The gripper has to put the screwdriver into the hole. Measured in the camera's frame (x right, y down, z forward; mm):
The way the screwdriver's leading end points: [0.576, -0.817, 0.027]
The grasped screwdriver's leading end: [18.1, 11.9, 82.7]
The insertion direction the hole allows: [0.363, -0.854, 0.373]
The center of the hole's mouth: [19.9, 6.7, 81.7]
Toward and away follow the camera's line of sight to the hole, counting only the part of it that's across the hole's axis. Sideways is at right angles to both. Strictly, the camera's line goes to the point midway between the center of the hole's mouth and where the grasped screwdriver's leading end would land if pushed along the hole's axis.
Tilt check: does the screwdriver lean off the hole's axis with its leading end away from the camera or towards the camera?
towards
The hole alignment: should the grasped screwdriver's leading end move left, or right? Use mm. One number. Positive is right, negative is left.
0.4
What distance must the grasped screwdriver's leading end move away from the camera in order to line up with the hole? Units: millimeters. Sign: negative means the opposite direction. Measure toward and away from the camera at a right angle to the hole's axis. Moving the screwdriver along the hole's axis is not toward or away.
-2.9
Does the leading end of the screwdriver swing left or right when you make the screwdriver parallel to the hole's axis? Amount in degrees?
17° left
